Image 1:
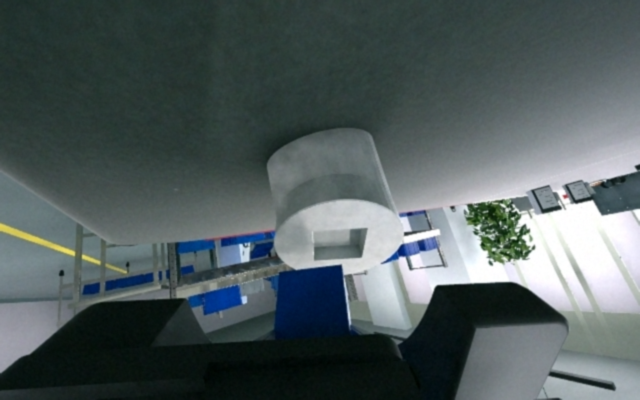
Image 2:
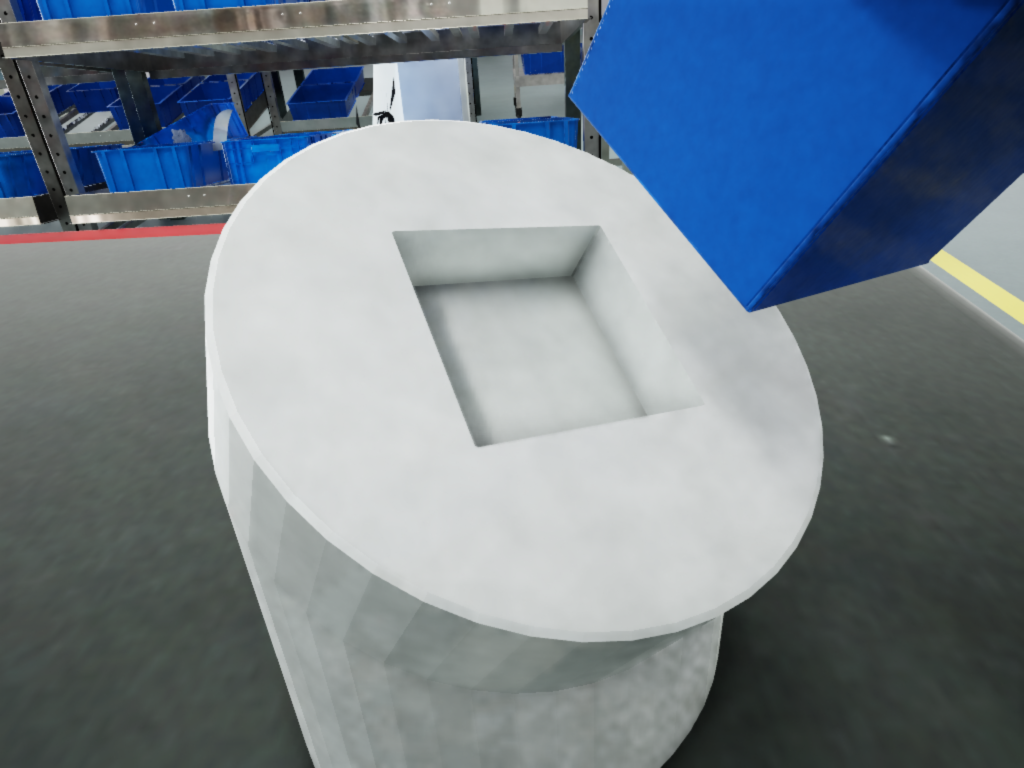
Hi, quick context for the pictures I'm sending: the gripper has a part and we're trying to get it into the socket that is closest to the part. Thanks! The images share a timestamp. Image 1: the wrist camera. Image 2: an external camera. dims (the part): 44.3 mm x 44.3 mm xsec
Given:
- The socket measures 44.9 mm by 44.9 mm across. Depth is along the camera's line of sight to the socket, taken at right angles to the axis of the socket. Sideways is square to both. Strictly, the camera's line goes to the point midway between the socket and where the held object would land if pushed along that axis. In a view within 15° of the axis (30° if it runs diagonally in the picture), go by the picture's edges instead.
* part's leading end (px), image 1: [315, 281]
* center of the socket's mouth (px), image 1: [339, 245]
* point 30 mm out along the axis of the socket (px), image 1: [343, 278]
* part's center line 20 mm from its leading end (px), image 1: [316, 309]
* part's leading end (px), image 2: [751, 182]
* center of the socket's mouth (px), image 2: [548, 318]
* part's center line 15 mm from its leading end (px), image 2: [814, 95]
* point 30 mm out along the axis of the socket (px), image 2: [621, 184]
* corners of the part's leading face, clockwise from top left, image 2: [566, 95], [754, 92], [927, 264], [747, 314]
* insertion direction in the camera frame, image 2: [-0.31, 0.57, 0.76]
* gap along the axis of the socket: 32.9 mm
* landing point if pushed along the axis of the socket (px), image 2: [652, 319]
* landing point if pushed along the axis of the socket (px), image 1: [313, 245]
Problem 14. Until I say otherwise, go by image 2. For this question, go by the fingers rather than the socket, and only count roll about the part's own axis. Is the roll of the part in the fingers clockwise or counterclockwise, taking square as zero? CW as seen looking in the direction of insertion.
counterclockwise
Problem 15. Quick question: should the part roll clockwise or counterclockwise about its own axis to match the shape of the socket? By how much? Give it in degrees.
8.0 degrees clockwise
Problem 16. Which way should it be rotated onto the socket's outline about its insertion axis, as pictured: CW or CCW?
CW
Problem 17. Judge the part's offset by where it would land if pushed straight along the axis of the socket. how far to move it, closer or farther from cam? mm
closer, 14.9 mm
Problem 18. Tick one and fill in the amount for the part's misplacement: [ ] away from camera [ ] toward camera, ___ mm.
Away from camera, 14.9 mm
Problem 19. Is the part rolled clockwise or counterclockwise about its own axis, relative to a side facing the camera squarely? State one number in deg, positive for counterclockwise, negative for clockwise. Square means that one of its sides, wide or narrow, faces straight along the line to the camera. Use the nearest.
-28.0
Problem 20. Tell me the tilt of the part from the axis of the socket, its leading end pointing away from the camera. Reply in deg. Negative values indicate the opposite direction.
-0.9
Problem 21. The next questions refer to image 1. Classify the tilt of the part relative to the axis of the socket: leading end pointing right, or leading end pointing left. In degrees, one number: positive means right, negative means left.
0.7
